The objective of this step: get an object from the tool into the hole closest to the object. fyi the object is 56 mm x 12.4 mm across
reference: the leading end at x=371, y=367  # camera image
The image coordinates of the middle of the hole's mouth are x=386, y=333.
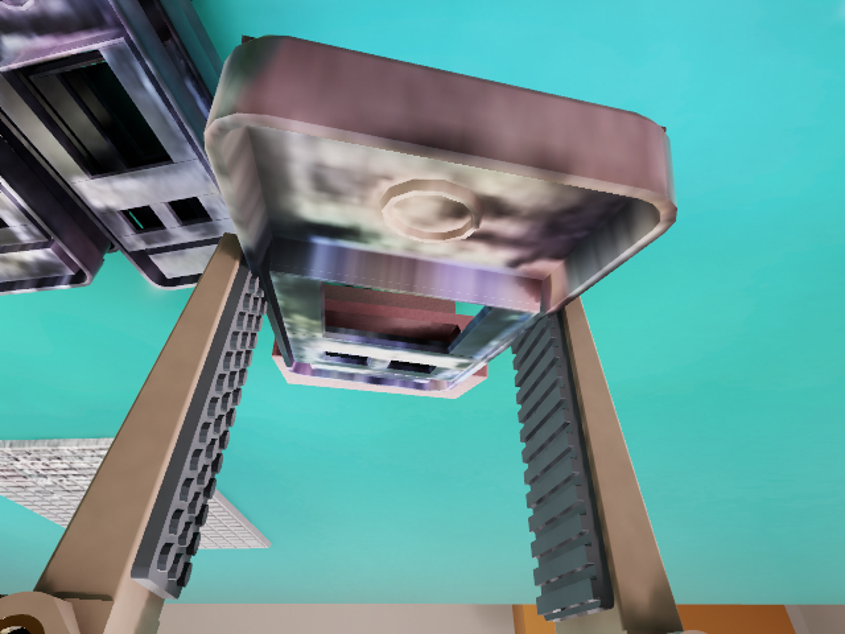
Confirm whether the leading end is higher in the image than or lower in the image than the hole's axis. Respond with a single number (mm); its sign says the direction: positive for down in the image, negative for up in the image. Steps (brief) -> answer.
Leading end at x=371, y=367, hole at x=386, y=333
Gap along the axis ≈ 2.4 mm
Pushed straight in, it lands at x=371, y=369
Its miss has a component of 36.3 px down in the image
Scale that way ≈ 2.65 px/mm
Offset = 36.3 / 2.65 = 13.7 mm
Answer: 13.7
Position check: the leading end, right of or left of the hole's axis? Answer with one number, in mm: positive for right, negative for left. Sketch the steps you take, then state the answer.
Leading end at x=371, y=367, hole at x=386, y=333
Gap along the axis ≈ 2.4 mm
Pushed straight in, it lands at x=371, y=369
Its miss has a component of 13.9 px left
Scale that way ≈ 2.72 px/mm
Offset = 13.9 / 2.72 = 5.1 mm
Answer: -5.1
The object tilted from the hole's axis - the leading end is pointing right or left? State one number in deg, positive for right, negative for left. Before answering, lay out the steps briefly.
Leading end at x=371, y=367
50 mm back along its center line: x=387, y=326
If it were straight, that would be at x=381, y=329
The difference has a component of 5.2 px right
At about 3.82 px/mm, that's 5.2 / 3.82 = 1.4 mm
Its tail end leans asin(1.4 / 50) = 2° that way, so its leading end points left
Answer: -2
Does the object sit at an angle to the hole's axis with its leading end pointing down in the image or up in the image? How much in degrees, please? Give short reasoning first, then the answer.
Leading end at x=371, y=367
50 mm back along its center line: x=387, y=326
If it were straight, that would be at x=381, y=329
The difference has a component of 2.5 px up in the image
At about 3.66 px/mm, that's 2.5 / 3.66 = 0.7 mm
Its tail end leans asin(0.7 / 50) = 1° that way, so its leading end points down in the image
Answer: 1° down
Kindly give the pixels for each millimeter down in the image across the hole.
2.6
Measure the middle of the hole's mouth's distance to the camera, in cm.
18.1 cm
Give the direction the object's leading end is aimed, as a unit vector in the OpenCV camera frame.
[-0.18, 0.31, 0.93]
